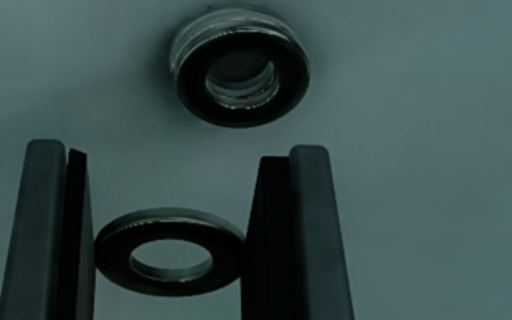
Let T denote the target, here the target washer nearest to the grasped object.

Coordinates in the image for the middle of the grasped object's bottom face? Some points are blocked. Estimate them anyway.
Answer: (171, 248)

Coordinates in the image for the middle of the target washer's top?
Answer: (242, 81)

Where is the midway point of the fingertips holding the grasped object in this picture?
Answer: (173, 214)

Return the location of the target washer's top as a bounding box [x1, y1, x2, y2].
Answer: [174, 28, 311, 130]

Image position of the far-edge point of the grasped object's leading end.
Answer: (175, 285)

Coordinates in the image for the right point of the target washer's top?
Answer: (311, 78)

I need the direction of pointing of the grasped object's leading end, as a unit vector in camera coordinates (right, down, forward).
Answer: [0.04, -0.79, 0.61]

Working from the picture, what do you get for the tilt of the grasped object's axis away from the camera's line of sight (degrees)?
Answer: 59.6

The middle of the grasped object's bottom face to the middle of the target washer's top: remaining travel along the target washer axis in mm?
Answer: 27.7 mm

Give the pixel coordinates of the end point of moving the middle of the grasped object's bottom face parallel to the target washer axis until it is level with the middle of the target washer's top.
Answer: (170, 101)

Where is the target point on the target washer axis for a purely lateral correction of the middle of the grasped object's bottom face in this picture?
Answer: (254, 228)

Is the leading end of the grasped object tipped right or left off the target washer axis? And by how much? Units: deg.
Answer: 1.3° right

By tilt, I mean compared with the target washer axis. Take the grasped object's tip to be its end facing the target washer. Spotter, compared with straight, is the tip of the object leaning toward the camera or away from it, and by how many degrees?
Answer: Toward the camera, 8.9°

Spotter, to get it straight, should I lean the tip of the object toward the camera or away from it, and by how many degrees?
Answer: Away from the camera, 8.9°

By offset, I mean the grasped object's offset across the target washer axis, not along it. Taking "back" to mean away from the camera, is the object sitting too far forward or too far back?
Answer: too far back

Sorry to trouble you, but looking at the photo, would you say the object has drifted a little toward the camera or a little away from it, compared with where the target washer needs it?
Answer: away

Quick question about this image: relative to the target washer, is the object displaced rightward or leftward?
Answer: It's displaced leftward.

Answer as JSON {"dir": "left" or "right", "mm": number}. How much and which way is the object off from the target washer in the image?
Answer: {"dir": "left", "mm": 10.6}
